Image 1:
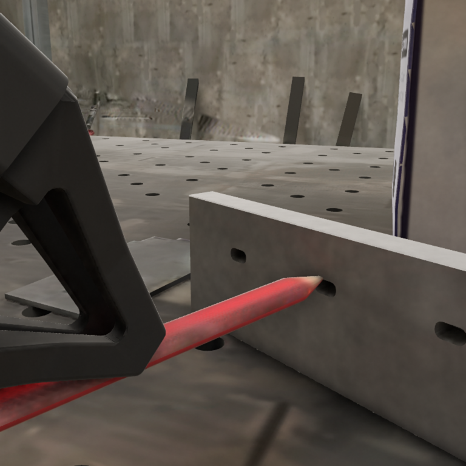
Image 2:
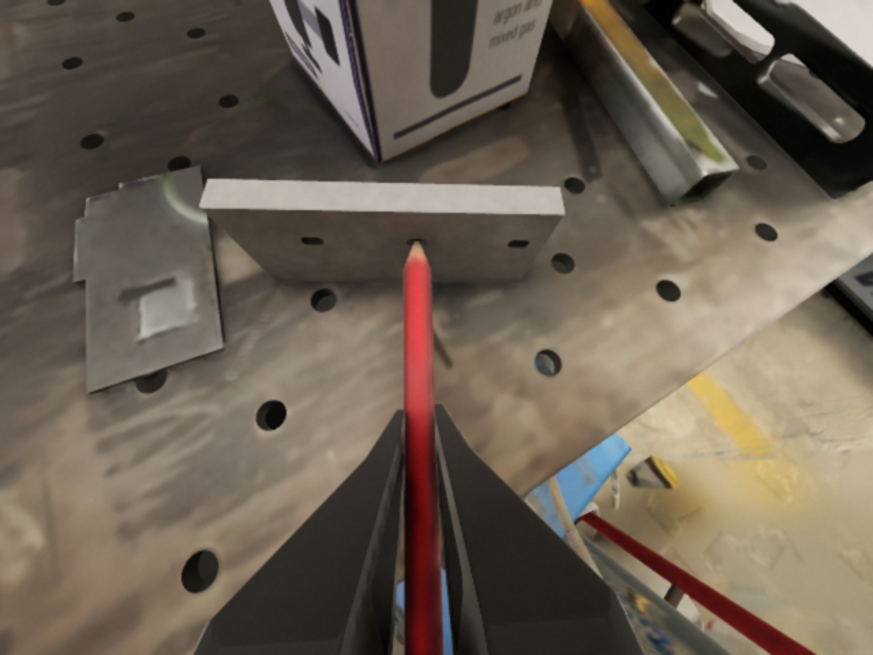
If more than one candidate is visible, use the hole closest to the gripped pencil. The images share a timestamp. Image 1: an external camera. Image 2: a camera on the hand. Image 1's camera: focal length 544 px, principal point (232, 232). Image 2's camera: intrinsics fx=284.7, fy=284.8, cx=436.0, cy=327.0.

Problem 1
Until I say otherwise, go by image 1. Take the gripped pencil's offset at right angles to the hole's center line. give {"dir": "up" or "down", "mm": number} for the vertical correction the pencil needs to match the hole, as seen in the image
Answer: {"dir": "down", "mm": 4.0}
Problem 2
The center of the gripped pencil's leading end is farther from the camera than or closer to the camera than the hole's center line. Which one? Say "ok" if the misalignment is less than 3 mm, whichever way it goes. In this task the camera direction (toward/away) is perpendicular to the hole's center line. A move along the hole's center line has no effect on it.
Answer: ok
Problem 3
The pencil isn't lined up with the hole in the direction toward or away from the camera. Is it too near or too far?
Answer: Too near
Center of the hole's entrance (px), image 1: (325, 287)
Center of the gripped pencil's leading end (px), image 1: (320, 278)
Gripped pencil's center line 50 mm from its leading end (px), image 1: (219, 319)
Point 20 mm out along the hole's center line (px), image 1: (288, 300)
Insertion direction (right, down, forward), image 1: [0.77, -0.17, 0.62]
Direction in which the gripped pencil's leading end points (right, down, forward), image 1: [0.75, -0.21, 0.63]
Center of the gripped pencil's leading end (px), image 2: (416, 242)
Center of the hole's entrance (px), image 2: (417, 242)
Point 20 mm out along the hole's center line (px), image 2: (416, 277)
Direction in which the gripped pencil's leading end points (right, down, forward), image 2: [-0.04, -0.96, 0.29]
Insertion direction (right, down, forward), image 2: [-0.01, -0.94, 0.33]
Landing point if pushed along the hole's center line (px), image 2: (416, 236)
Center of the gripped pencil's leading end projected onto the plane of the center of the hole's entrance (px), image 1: (325, 276)
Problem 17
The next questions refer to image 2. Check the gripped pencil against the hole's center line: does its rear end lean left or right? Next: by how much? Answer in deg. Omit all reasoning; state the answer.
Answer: Right, 1.4 deg
